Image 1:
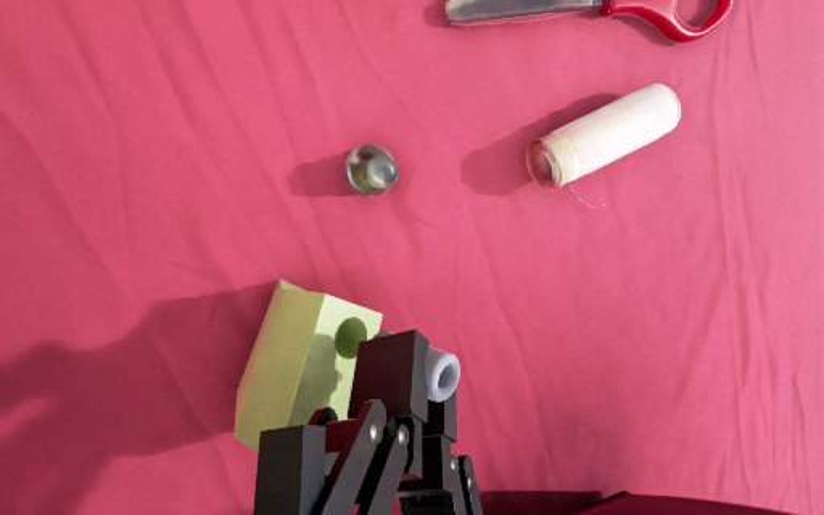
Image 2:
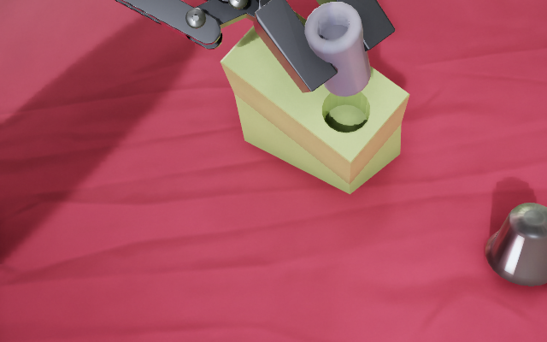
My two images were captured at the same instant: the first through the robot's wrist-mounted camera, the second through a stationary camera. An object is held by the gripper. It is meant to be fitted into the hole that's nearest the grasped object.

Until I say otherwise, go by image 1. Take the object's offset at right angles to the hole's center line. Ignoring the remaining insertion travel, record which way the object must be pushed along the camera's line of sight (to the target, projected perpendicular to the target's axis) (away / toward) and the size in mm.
Away, 2.4 mm

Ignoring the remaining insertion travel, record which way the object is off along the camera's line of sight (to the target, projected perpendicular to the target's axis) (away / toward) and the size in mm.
Toward, 2.4 mm

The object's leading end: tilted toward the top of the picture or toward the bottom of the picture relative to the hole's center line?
up

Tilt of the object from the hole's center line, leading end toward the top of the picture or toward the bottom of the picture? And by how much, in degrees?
up, 7°

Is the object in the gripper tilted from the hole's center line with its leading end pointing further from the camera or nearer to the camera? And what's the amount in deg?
nearer, 3°

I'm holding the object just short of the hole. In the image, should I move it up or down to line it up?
up
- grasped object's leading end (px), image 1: [379, 350]
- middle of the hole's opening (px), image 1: [351, 338]
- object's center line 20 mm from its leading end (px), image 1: [432, 372]
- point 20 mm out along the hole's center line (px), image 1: [395, 347]
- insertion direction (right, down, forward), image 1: [-0.73, -0.01, 0.68]
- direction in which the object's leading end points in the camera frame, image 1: [-0.73, -0.14, 0.67]
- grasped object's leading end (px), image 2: [346, 75]
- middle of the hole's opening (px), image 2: [346, 109]
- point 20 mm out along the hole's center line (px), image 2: [346, 80]
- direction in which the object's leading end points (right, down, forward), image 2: [0.24, 0.29, 0.93]
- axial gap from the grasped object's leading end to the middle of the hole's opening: 16.5 mm
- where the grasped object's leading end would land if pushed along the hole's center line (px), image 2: [346, 99]
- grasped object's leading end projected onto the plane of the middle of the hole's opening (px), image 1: [344, 342]

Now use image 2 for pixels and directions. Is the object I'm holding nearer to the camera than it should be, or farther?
It's farther than it should be.

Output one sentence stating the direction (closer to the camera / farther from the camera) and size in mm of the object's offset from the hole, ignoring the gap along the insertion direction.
The object is 3.0 mm farther from the camera.

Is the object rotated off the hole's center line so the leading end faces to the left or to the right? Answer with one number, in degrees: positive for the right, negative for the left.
8

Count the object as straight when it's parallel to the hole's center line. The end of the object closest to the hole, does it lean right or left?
It leans right.
